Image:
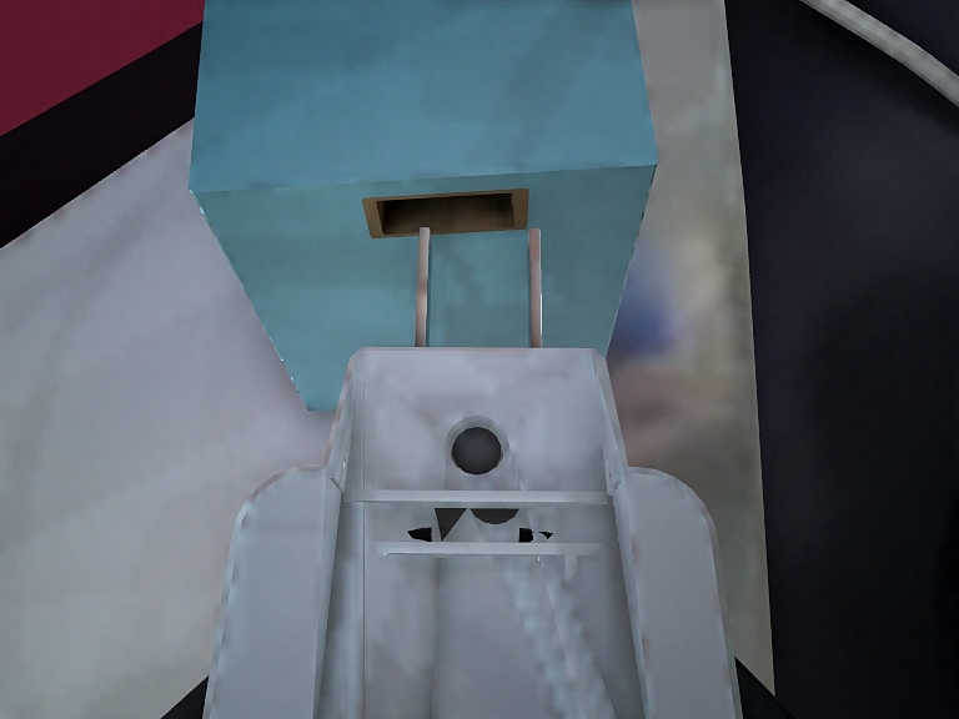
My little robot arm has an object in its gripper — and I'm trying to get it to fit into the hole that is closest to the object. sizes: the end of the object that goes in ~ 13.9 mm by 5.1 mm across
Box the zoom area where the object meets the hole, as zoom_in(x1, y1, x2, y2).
zoom_in(240, 159, 800, 719)
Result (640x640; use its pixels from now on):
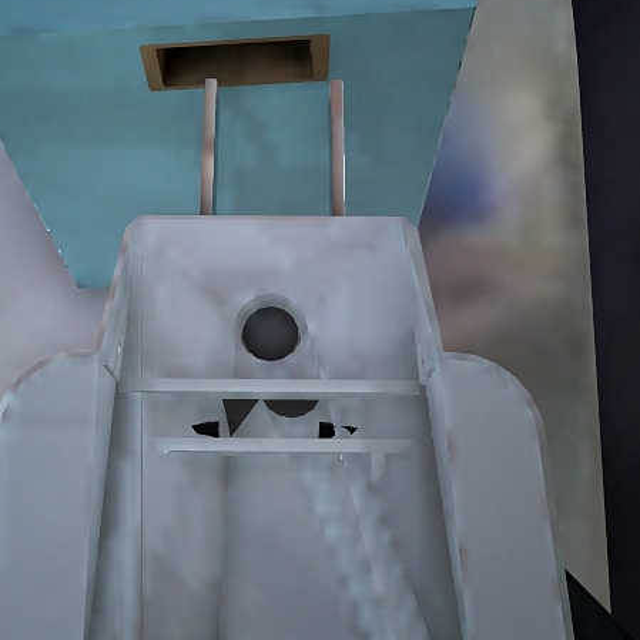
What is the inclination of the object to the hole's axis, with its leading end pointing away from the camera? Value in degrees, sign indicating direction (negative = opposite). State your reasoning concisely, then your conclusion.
If it were straight, the object would be seen about 58° from end-on
It's seen about 61° from end-on
Its rear end leans 61 - 58 = 3° further from the camera, so its leading end points nearer to the camera
Answer: -3
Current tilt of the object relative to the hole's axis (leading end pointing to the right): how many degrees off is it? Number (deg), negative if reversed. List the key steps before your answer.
Leading end at [273, 90]
50 mm back along its center line: [268, 610]
If it were straight, that would be at [309, 608]
The difference has a component of 41.4 px to the left
At about 11.97 px/mm, that's 41.4 / 11.97 = 3.5 mm
Its rear end leans asin(3.5 / 50) = 4° that way, so its leading end points to the right
Answer: +4
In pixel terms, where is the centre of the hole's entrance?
[236, 63]
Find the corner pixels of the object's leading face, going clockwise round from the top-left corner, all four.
[204, 77], [343, 78], [340, 102], [207, 101]
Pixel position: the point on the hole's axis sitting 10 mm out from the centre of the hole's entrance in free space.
[241, 147]
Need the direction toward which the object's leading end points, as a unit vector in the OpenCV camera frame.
[0.01, -0.93, 0.36]
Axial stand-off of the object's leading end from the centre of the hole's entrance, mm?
3.7 mm
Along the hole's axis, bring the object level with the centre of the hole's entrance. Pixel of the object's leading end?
[271, 60]
